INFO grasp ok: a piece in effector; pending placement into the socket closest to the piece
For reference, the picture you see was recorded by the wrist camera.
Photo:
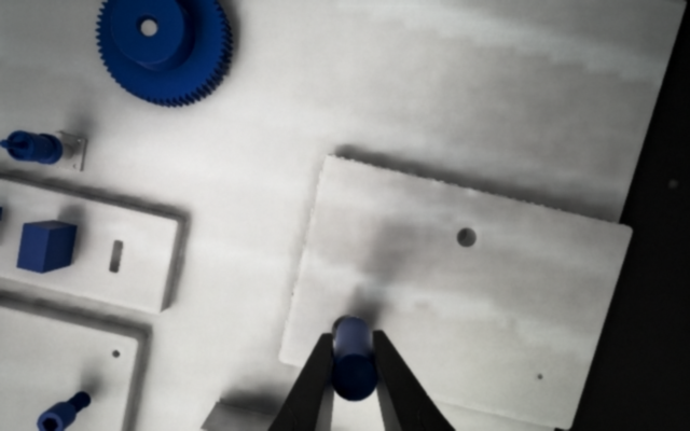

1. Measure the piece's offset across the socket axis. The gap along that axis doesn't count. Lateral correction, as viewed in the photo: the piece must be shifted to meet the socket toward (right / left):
Left
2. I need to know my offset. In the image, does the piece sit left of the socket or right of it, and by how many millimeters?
Right of it, 2.0 mm
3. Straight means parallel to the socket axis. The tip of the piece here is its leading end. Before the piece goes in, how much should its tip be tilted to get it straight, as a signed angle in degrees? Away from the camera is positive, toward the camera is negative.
-7°
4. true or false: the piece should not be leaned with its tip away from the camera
true
